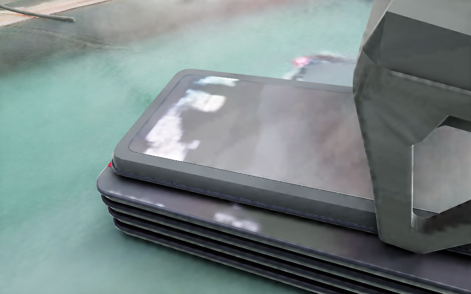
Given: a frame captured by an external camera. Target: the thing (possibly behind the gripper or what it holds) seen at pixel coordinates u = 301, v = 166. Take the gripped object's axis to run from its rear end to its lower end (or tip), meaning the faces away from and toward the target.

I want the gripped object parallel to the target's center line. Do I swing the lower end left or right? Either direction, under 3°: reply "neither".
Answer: neither
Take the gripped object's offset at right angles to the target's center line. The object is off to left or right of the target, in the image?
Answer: Right
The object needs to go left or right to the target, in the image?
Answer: Left
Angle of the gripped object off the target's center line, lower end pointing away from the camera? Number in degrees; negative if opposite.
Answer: 1
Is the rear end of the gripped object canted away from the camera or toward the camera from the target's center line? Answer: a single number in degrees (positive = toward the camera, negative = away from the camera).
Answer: 1
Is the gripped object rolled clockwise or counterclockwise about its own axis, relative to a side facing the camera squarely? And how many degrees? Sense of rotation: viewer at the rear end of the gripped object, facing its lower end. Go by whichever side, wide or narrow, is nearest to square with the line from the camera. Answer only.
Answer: 10° clockwise
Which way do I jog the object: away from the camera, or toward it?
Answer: toward
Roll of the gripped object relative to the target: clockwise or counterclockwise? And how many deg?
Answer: 2° counterclockwise
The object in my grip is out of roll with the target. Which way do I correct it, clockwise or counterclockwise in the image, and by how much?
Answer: Clockwise, by 2°.
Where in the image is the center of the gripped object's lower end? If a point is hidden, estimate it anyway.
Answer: (315, 146)
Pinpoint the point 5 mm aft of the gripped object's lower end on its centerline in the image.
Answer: (316, 137)
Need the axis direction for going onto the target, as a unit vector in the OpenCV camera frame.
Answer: [0.10, 0.74, 0.66]
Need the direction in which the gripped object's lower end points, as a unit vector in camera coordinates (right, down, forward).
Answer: [0.10, 0.73, 0.68]
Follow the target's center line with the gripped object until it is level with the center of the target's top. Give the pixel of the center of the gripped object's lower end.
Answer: (315, 151)
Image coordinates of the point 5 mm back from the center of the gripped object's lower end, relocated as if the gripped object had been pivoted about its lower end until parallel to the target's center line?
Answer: (316, 137)
